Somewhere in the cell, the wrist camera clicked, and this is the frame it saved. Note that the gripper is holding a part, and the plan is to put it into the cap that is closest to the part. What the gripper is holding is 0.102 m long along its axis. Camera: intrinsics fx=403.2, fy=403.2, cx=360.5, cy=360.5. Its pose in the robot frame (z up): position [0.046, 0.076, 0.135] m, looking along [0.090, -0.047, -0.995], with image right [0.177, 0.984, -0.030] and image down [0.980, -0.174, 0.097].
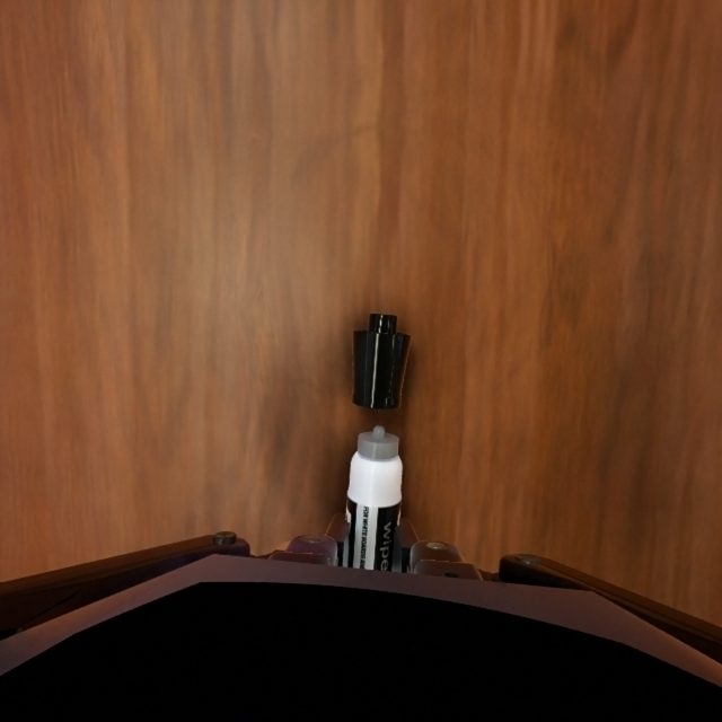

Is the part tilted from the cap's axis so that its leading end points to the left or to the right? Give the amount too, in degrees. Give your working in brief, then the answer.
Leading end at (379, 425)
30 mm back along its center line: (372, 515)
If it were straight, that would be at (371, 515)
The difference has a component of 1.4 px to the right
At about 3.07 px/mm, that's 1.4 / 3.07 = 0.5 mm
Its rear end leans asin(0.5 / 30) = 1° that way, so its leading end points to the left
So: Left, 1°
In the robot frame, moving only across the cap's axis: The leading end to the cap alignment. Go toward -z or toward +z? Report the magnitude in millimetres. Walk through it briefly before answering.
Move to the right ≈ -1.8 mm, along [0.26, 0.97, 0.03]
Move further from the camera ≈ 0.3 mm, along [0.00, 0.03, -1.00]
z: -1.8 × 0.03 + 0.3 × -1.0 = -0.4 mm
So: -z, 0.4 mm
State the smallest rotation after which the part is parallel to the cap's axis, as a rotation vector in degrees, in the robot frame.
[0, 0, -1]
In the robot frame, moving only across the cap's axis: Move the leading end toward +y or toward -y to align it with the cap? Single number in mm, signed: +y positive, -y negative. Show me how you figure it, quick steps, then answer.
Move to the right ≈ -1.8 mm, along [0.26, 0.97, 0.03]
Move further from the camera ≈ 0.3 mm, along [0.00, 0.03, -1.00]
y: -1.8 × 0.97 + 0.3 × 0.03 = -1.7 mm
So: -1.7
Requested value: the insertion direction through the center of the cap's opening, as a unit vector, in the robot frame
[-0.97, 0.26, 0.00]
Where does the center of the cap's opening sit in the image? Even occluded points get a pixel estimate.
(375, 403)
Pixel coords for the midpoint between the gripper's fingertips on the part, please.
(369, 548)
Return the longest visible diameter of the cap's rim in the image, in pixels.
44 px
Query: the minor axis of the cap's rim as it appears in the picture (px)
9 px
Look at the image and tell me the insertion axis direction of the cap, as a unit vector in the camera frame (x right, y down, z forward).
[0.08, -0.99, -0.10]
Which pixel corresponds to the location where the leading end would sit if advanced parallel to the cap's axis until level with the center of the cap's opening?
(381, 404)
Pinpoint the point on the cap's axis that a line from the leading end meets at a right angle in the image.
(373, 425)
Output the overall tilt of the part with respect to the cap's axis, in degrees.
1°
